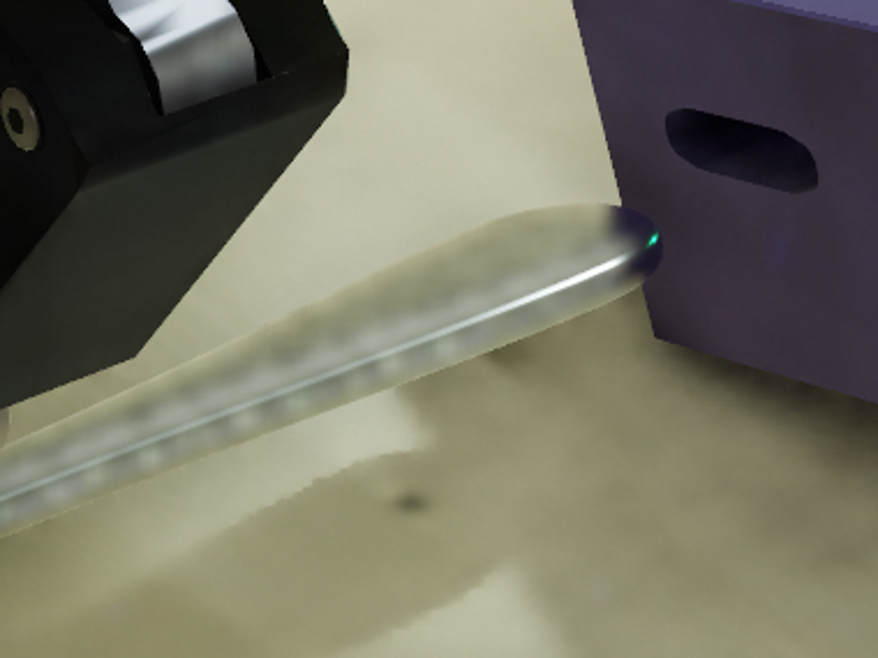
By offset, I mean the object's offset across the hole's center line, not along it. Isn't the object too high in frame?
No
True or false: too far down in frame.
True
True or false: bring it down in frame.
False
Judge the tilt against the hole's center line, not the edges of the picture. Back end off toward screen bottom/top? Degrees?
Toward screen top, 1.8°
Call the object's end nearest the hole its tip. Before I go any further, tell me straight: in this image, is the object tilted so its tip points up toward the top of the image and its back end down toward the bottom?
No
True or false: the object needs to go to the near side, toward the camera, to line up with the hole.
True
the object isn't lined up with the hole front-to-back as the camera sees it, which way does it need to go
forward, toward the camera
